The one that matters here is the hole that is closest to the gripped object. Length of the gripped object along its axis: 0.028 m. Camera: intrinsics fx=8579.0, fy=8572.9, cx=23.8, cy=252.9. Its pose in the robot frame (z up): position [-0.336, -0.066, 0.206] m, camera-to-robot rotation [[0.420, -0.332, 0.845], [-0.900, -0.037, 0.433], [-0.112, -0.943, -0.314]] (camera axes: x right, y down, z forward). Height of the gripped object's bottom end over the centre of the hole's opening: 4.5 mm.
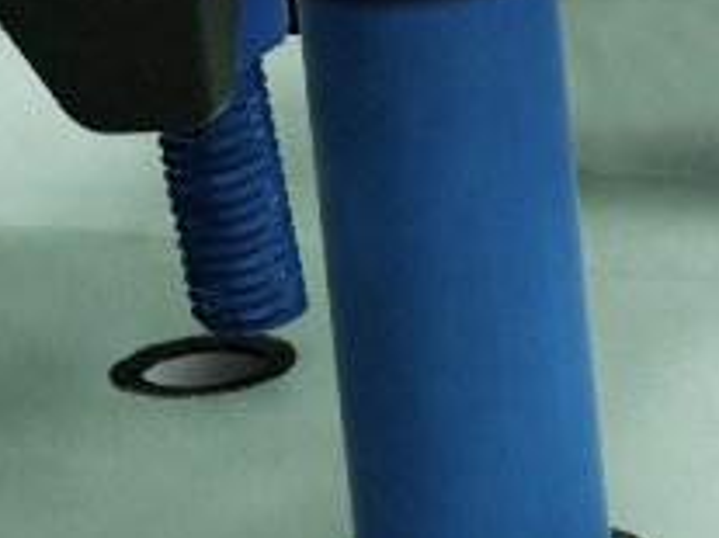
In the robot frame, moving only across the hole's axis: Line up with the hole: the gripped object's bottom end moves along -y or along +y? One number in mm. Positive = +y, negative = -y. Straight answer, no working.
4.6
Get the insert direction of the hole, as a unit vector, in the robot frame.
[0.00, 0.00, -1.00]
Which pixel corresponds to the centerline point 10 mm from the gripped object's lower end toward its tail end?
(224, 177)
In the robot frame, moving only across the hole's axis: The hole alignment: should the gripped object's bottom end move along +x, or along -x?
+x
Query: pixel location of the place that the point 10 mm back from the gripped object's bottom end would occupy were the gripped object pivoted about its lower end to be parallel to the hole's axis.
(235, 169)
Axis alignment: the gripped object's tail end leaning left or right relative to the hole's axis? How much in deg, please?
Left, 4°
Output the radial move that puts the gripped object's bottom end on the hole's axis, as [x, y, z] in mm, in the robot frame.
[1.3, 4.6, 0.0]
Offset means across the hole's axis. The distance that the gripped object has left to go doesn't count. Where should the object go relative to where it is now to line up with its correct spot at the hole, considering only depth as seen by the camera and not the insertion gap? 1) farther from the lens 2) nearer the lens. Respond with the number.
1
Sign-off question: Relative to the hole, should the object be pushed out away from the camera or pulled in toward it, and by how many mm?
Out away from the camera, 3.2 mm
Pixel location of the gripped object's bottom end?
(250, 310)
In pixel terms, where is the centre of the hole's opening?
(203, 364)
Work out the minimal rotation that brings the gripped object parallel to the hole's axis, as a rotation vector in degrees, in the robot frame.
[1, 7, 0]
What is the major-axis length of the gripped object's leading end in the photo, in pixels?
117 px
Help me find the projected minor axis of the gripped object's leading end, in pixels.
49 px
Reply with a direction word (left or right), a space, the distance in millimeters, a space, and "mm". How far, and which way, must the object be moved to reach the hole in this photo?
left 3.6 mm
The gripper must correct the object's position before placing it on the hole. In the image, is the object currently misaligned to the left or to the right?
To the right
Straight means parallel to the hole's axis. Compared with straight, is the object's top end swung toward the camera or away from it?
The top end is swung toward the camera.
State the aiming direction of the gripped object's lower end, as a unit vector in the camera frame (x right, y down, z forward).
[0.18, 0.89, 0.41]
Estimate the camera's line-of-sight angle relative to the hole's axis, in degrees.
71°
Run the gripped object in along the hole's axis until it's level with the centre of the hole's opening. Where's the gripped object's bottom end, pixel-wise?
(257, 374)
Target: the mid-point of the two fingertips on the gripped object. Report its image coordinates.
(217, 84)
